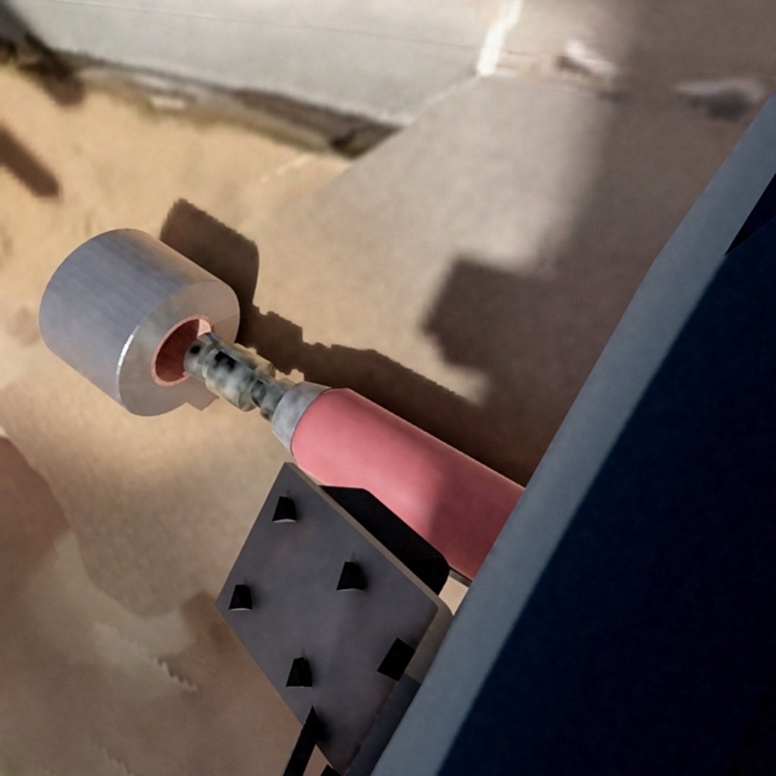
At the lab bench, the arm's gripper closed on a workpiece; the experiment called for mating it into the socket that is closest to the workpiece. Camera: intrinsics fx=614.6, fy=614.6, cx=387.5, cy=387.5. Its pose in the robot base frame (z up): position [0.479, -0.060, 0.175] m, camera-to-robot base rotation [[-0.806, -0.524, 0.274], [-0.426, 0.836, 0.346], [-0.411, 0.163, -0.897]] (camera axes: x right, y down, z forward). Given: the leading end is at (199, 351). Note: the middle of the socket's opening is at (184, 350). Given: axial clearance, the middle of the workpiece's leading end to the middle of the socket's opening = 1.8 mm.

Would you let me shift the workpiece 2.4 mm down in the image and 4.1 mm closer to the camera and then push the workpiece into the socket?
Not yet. Swing the workpiece's back end 3.3° down in the image, pivoting on its leading end. Then make that move, and push it straight in.
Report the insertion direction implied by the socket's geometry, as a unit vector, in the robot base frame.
[1.00, 0.00, 0.00]
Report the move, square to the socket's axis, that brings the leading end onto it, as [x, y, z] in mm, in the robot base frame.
[0.0, 0.1, 4.7]
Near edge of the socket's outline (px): (166, 338)
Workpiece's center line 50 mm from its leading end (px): (326, 429)
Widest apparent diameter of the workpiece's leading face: 48 px
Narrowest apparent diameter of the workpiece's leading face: 27 px
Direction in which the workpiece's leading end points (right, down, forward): [-0.83, -0.47, 0.30]
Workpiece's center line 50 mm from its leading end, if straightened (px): (322, 438)
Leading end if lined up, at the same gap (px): (188, 353)
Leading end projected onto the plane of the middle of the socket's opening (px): (195, 349)
